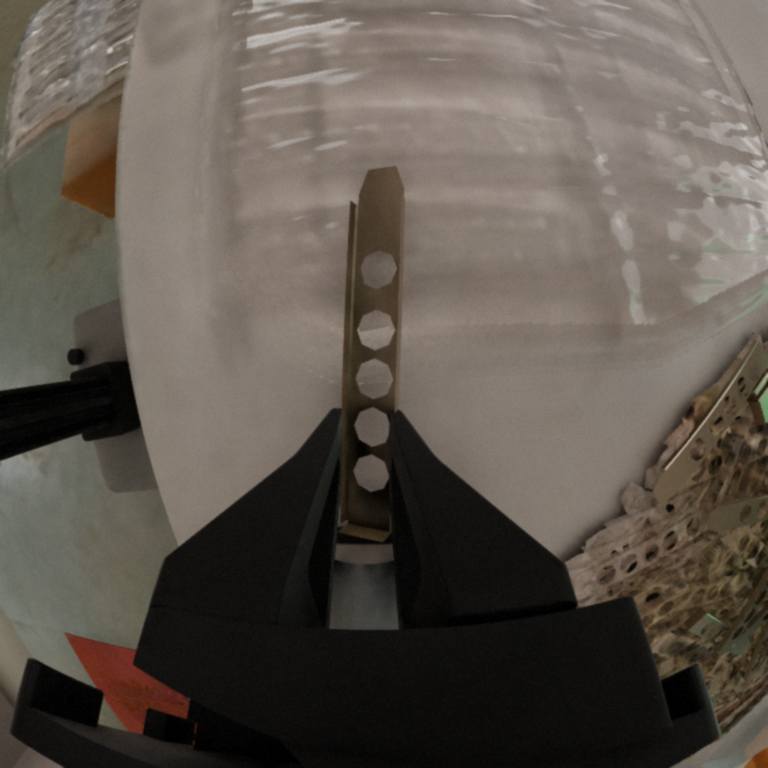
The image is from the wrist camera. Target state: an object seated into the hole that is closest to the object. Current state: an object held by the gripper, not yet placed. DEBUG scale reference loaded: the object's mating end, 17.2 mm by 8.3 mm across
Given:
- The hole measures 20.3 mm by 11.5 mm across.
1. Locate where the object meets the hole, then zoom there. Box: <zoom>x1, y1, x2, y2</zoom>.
<zoom>220, 350, 470, 600</zoom>
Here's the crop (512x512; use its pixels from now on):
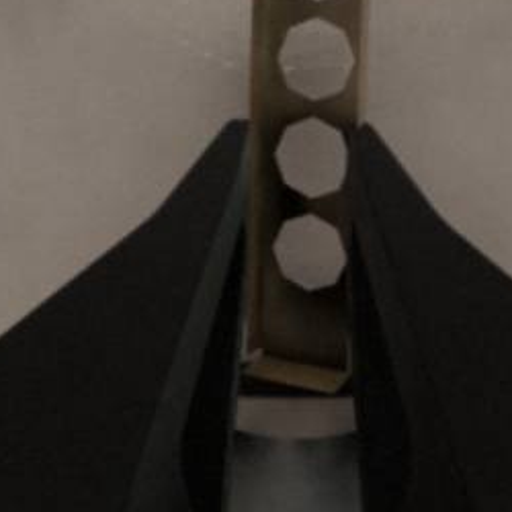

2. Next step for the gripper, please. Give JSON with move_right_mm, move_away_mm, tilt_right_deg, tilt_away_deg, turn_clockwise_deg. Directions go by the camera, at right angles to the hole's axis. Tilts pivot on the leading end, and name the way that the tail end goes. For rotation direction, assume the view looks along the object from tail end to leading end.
{"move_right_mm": 0.2, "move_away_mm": -0.6, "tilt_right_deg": -1, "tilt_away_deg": 0, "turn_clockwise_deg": -23}

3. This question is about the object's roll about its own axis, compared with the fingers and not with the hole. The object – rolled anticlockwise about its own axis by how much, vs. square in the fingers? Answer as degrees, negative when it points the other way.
-24

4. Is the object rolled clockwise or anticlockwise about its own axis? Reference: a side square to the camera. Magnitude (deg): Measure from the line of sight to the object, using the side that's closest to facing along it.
24° clockwise

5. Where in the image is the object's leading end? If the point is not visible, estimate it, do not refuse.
(296, 373)

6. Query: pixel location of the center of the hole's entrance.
(297, 379)

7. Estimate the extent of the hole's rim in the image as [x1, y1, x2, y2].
[230, 362, 365, 396]

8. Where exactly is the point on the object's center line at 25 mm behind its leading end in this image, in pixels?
(298, 223)

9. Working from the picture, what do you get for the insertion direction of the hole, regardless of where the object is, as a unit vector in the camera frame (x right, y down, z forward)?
[-0.01, 1.00, 0.09]

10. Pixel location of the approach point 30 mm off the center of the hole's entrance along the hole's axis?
(297, 196)

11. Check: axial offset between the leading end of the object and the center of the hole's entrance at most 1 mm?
Yes

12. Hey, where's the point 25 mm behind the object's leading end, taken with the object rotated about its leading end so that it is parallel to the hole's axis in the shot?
(296, 223)

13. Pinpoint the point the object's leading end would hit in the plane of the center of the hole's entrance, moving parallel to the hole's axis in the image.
(296, 377)
